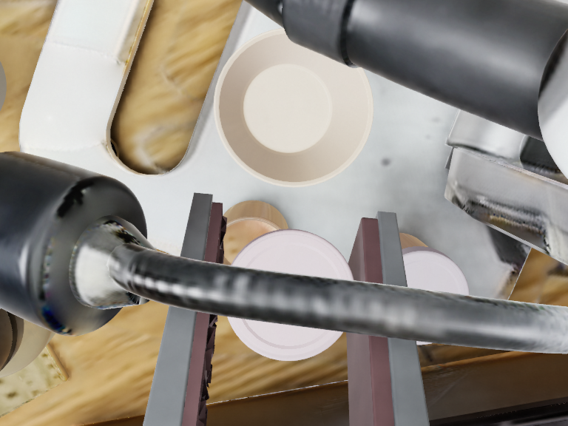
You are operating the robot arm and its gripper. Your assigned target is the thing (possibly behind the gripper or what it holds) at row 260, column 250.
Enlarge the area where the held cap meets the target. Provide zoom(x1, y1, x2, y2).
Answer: zoom(120, 176, 370, 426)
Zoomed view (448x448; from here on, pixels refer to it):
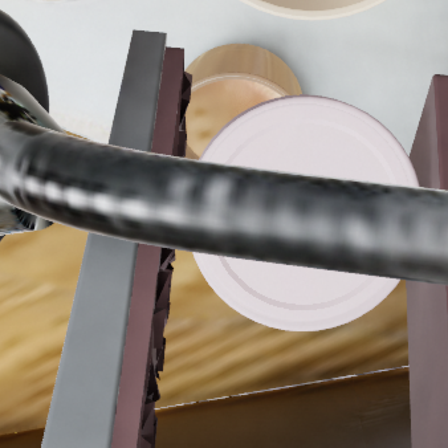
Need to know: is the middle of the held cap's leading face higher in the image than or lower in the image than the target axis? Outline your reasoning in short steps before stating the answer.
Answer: Leading end at [301, 208], target at [233, 151]
Gap along the axis ≈ 37.5 mm
Pushed straight on, it lands at [290, 131]
Its miss has a component of 19.9 px up in the image
Scale that way ≈ 7.34 px/mm
Offset = 19.9 / 7.34 = 2.7 mm
Answer: higher
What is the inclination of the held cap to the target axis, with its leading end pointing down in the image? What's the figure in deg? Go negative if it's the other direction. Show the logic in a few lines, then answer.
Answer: Leading end at [301, 208]
10 mm back along its center line: [307, 219]
If it were straight, that would be at [305, 237]
The difference has a component of 16.7 px up in the image
At about 10.18 px/mm, that's 16.7 / 10.18 = 1.6 mm
Its back end leans asin(1.6 / 10) = 9° that way, so its leading end points down in the image
Answer: 9
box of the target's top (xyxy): [152, 72, 314, 228]
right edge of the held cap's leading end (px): [415, 206]
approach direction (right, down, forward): [-0.03, -0.16, 0.99]
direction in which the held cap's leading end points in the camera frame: [-0.05, 0.00, 1.00]
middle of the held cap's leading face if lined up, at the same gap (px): [228, 234]
